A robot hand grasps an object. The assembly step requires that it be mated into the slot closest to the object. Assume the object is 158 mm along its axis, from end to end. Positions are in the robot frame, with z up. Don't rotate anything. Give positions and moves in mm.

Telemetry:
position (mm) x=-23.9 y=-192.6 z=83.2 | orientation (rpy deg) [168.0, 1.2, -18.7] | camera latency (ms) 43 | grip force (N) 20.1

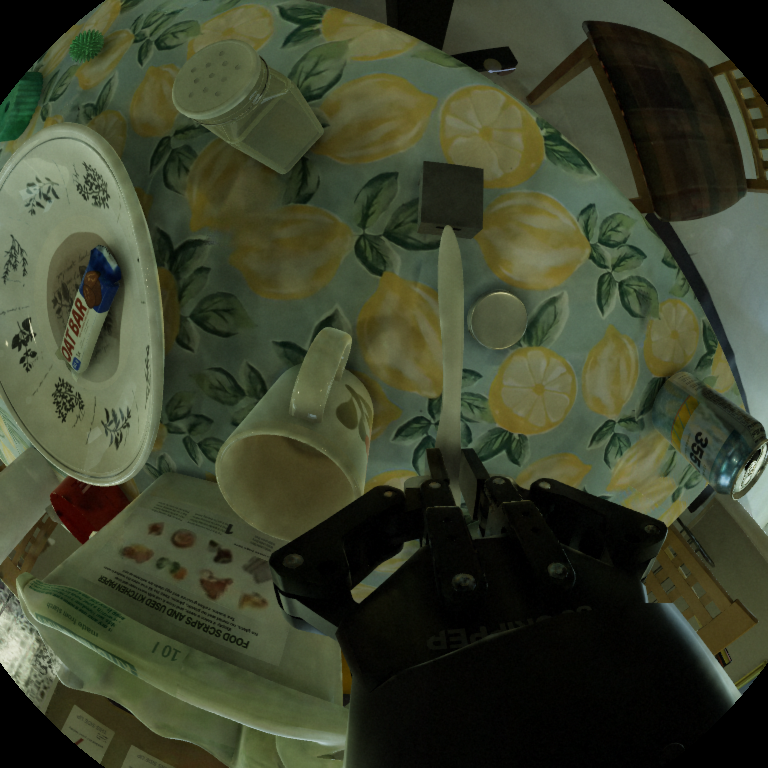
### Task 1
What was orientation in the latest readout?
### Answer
[168.0, 1.2, -18.7]

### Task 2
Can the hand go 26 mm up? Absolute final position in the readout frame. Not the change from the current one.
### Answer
x=-23.9 y=-192.6 z=109.2
